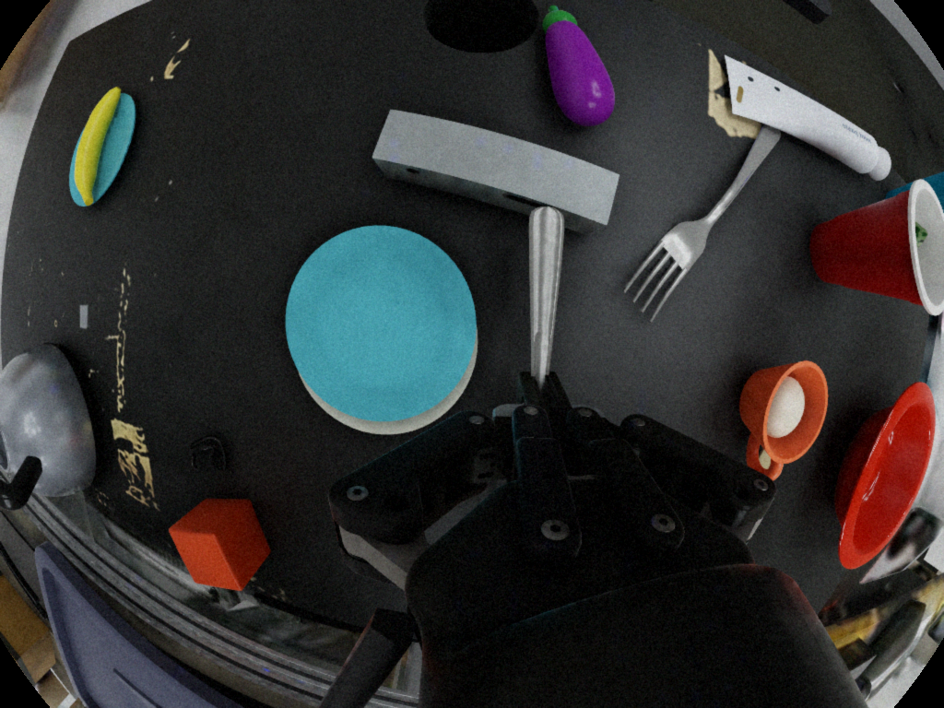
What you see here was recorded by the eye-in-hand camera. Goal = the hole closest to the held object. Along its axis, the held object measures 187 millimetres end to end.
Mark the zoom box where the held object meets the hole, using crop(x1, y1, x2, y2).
crop(480, 180, 640, 340)
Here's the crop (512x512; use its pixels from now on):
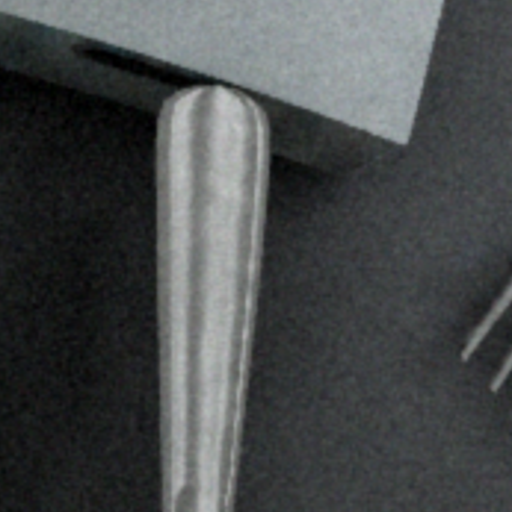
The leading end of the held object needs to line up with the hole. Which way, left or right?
left
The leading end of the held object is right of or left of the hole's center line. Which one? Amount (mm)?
right, 9 mm
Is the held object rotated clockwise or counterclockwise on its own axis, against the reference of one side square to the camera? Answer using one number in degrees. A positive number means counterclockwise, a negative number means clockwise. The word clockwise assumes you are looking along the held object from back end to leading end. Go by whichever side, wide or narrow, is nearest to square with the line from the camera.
-11
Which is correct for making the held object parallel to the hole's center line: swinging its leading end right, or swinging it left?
right
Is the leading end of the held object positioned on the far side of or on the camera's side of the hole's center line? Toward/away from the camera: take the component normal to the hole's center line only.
camera's side
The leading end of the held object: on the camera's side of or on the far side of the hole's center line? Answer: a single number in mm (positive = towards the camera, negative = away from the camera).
9
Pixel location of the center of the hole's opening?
(150, 71)
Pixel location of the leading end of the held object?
(215, 86)
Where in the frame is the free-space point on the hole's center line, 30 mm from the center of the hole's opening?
(93, 262)
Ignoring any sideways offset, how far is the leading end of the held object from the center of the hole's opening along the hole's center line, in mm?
2 mm
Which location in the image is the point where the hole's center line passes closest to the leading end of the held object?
(147, 84)
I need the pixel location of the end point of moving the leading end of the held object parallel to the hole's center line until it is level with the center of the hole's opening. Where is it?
(219, 73)
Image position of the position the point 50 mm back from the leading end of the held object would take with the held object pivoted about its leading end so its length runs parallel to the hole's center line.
(113, 428)
